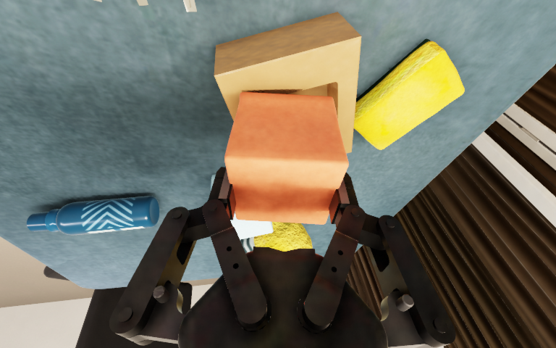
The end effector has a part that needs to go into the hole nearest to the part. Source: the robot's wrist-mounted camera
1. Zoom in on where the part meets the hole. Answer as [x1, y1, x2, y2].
[120, 0, 340, 220]
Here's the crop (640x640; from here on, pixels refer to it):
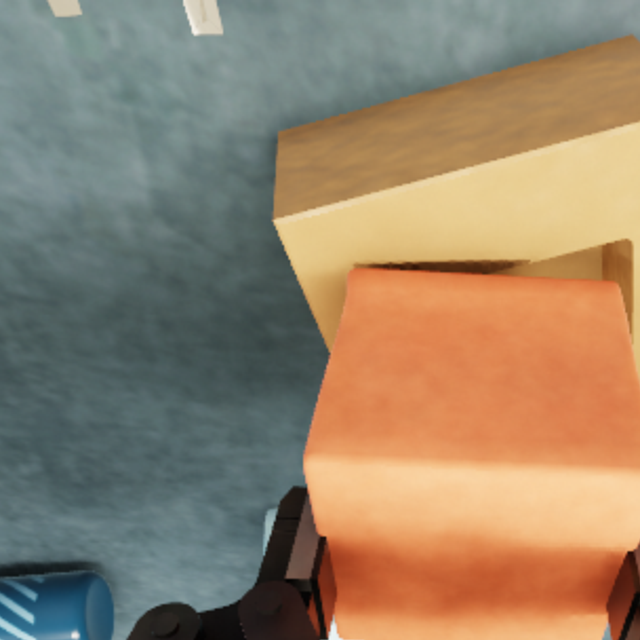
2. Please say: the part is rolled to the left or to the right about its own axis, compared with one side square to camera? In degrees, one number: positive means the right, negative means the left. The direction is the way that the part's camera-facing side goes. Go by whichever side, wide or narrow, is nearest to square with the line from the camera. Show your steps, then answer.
Across its leading end, its midline runs from (358, 373) to (593, 384)
Square to the camera, that would run from (359, 377) to (594, 379)
So it's rolled about 3° to the right
So: 3
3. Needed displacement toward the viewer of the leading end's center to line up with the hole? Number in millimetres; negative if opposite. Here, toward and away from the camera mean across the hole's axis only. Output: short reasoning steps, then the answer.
Leading end at (476, 378), hole at (515, 375)
Gap along the axis ≈ 7.5 mm
Pushed straight in, it lands at (472, 363)
Its miss has a component of 24.2 px toward the viewer
Scale that way ≈ 2.53 px/mm
Offset = 24.2 / 2.53 = 9.6 mm
So: -9.6
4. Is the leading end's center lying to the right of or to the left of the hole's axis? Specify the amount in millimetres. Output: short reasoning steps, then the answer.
Leading end at (476, 378), hole at (515, 375)
Gap along the axis ≈ 7.5 mm
Pushed straight in, it lands at (472, 363)
Its miss has a component of 38.6 px to the left
Scale that way ≈ 3.27 px/mm
Offset = 38.6 / 3.27 = 11.8 mm
So: 11.8 mm left
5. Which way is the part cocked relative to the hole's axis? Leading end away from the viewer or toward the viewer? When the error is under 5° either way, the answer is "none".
none
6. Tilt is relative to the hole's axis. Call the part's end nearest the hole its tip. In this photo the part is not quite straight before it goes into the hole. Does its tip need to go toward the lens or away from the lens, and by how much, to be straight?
Toward the lens, 3°
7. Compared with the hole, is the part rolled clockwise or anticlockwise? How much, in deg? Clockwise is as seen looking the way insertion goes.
13° clockwise
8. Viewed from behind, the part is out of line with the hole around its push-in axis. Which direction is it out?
Clockwise
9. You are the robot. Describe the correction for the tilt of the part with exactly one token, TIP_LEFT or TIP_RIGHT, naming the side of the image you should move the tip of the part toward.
TIP_LEFT
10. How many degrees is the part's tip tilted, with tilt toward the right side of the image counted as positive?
9°
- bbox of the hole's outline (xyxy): [366, 236, 634, 478]
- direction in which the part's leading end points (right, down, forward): [0.02, -0.76, 0.65]
